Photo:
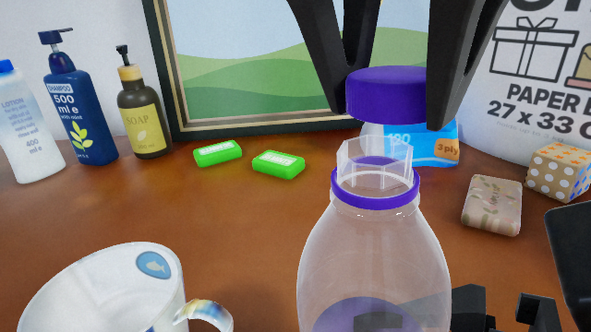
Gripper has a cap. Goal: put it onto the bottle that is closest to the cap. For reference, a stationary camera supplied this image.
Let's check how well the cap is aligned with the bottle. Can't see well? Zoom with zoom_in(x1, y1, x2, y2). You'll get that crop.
zoom_in(300, 30, 470, 200)
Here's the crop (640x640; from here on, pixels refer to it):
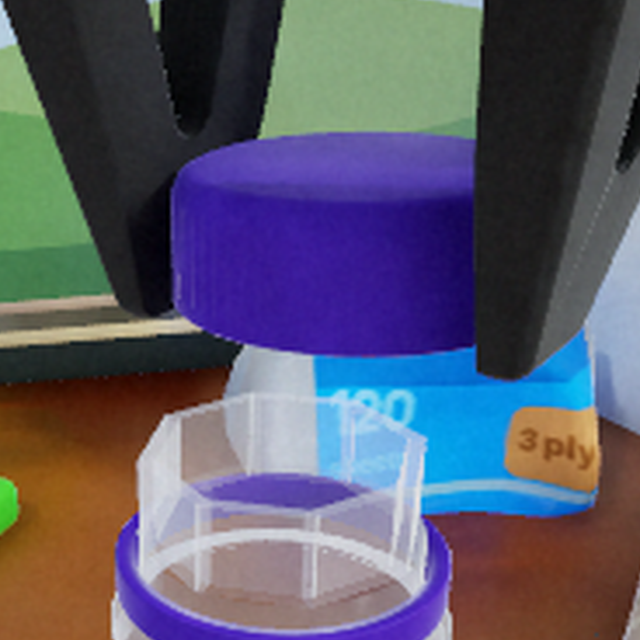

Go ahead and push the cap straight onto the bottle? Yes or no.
No. Swing the cap's top 3° nearer to the camera, pivoting on its bottom. Move the cap 5 mm to the left and 7 mm nearer to the camera. Then slide it straight on.

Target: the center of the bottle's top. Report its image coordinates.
(281, 448)

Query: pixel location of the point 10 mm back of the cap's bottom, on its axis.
(357, 180)

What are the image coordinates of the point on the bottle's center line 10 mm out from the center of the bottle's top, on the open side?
(285, 338)

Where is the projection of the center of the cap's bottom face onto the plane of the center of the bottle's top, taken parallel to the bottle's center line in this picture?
(341, 418)
